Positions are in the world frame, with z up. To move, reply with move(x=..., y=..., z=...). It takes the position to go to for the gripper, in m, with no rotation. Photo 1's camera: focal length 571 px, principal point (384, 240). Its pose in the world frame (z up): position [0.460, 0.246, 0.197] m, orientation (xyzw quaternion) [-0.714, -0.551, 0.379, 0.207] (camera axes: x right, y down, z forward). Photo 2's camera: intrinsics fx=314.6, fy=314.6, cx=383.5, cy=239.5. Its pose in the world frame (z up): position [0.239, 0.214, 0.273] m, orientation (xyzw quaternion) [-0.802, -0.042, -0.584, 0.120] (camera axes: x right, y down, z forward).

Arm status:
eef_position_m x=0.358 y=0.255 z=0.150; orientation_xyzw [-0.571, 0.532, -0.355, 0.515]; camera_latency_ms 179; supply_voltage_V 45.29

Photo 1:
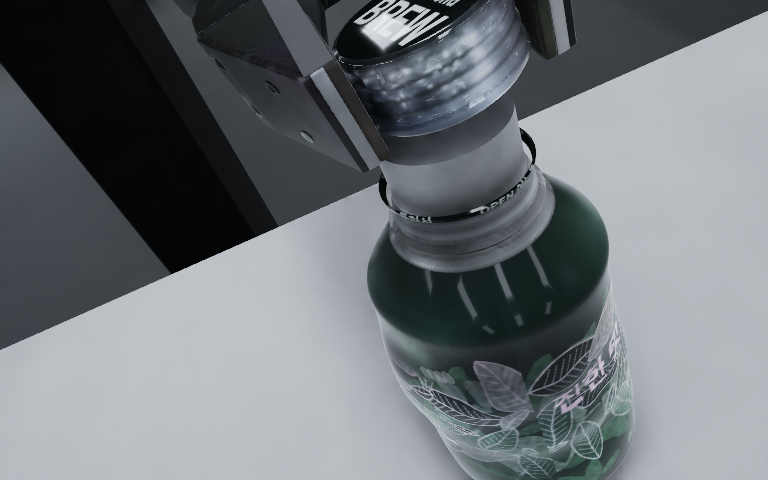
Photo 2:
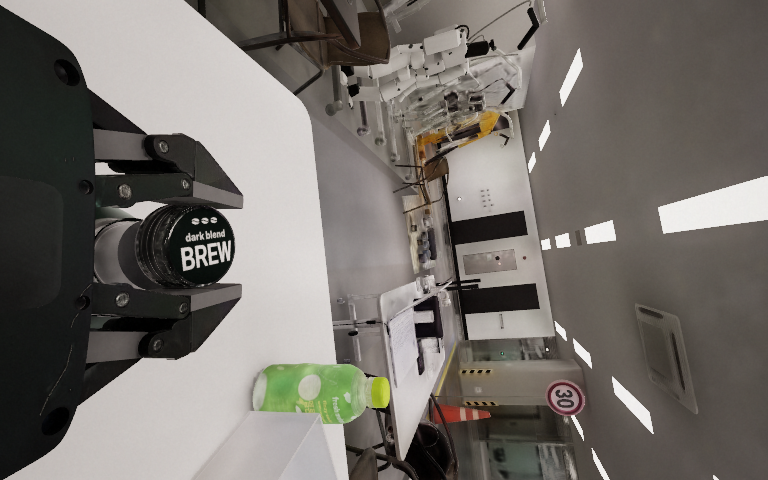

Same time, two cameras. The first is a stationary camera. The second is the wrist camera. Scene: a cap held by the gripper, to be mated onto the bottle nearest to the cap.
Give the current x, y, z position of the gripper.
x=0.358 y=0.255 z=0.150
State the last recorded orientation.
[-0.571, 0.532, -0.355, 0.515]
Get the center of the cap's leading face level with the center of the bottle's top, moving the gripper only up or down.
move(x=0.358, y=0.255, z=0.141)
